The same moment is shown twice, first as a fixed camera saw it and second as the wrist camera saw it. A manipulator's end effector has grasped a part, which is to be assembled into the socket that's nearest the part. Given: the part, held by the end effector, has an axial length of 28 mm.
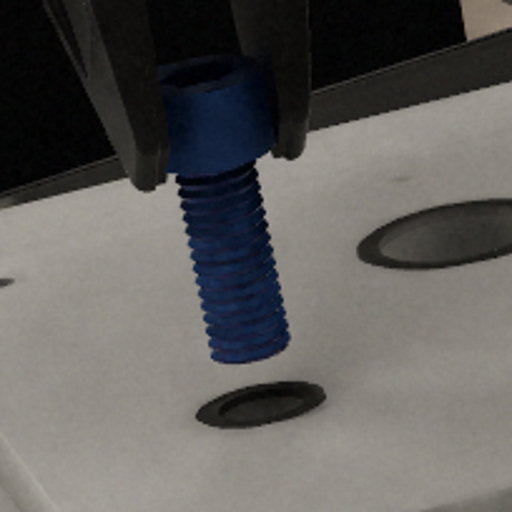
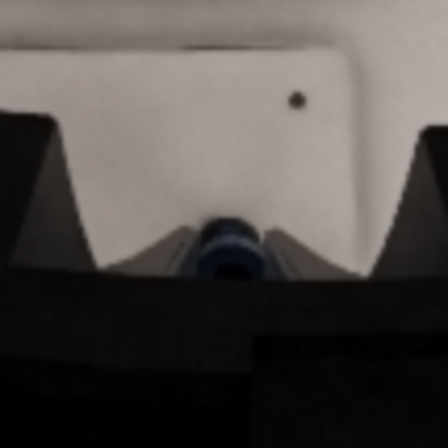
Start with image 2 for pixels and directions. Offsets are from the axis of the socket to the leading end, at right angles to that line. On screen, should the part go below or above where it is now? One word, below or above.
below
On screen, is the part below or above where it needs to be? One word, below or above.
above
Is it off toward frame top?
Yes
